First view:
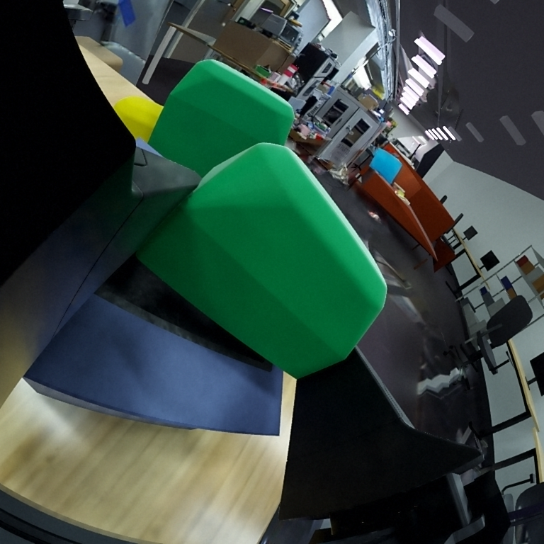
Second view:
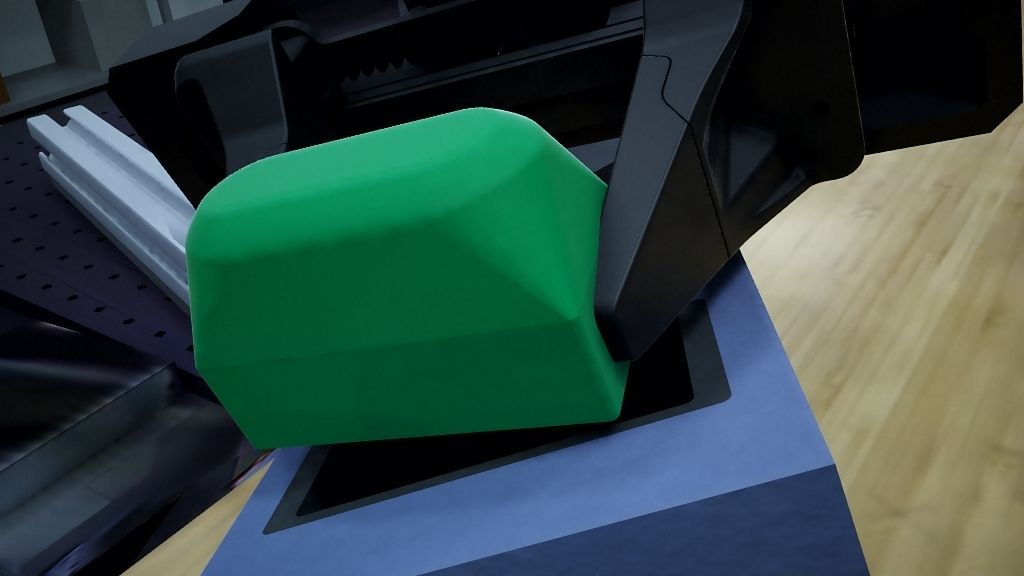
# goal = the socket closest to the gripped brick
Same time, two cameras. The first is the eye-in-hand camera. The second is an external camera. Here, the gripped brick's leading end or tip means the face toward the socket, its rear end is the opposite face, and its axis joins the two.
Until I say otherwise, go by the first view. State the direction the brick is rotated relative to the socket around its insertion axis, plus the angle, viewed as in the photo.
clockwise, 14.1°

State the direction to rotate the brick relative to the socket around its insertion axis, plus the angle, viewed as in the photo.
counterclockwise, 14.1°

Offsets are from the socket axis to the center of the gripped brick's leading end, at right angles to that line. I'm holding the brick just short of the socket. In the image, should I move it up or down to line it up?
up

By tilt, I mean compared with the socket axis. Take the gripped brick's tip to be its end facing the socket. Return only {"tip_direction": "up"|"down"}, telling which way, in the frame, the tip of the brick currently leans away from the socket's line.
{"tip_direction": "down"}

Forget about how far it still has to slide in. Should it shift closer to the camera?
Yes

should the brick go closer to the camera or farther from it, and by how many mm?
closer to the camera, 3 mm

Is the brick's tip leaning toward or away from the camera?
It's leaning toward the camera.

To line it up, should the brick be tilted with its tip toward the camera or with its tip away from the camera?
Tilt it 7.6° with its tip away from the camera.

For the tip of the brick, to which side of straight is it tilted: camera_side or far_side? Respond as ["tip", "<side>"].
["tip", "camera_side"]
